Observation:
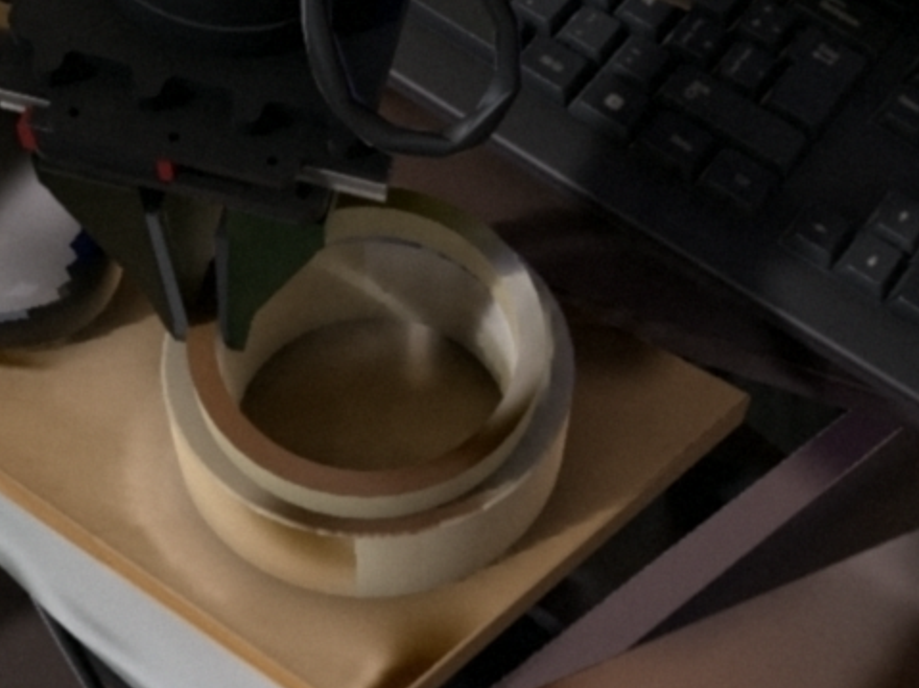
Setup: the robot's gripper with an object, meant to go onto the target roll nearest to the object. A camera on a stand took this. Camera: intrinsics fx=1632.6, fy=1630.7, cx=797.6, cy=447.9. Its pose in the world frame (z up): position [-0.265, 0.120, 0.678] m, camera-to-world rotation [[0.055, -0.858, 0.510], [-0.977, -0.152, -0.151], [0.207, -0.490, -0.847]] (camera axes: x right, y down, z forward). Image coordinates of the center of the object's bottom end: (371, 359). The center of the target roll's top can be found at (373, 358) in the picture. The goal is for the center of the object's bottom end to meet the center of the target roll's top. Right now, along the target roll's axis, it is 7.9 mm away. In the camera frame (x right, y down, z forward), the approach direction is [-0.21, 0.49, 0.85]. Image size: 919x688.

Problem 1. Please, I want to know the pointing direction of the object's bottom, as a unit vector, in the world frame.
[0.12, 0.02, -0.99]

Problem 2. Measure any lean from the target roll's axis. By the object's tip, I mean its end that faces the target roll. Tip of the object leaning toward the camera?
No

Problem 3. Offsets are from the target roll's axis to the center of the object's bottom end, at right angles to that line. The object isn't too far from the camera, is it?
No, it isn't.

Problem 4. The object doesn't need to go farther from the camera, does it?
Yes, it does.

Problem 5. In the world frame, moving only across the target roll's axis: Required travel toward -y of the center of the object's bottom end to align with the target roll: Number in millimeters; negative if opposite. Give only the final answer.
-0.5

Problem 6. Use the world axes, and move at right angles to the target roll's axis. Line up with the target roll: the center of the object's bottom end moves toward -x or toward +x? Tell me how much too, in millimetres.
5.6 mm +x

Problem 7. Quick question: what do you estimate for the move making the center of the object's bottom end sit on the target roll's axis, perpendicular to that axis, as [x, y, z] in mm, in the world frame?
[5.6, 0.5, 0.0]

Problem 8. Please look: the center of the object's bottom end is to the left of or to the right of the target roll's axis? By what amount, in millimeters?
0.6 mm left
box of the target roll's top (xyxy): [160, 198, 574, 536]
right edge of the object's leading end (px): (541, 357)
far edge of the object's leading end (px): (367, 212)
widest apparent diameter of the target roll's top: 414 px
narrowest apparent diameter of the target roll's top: 337 px
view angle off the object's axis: 25.3 degrees
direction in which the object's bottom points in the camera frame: [-0.21, 0.38, 0.90]
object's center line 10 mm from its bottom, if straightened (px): (370, 339)
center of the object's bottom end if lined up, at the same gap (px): (373, 342)
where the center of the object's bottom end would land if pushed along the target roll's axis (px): (371, 375)
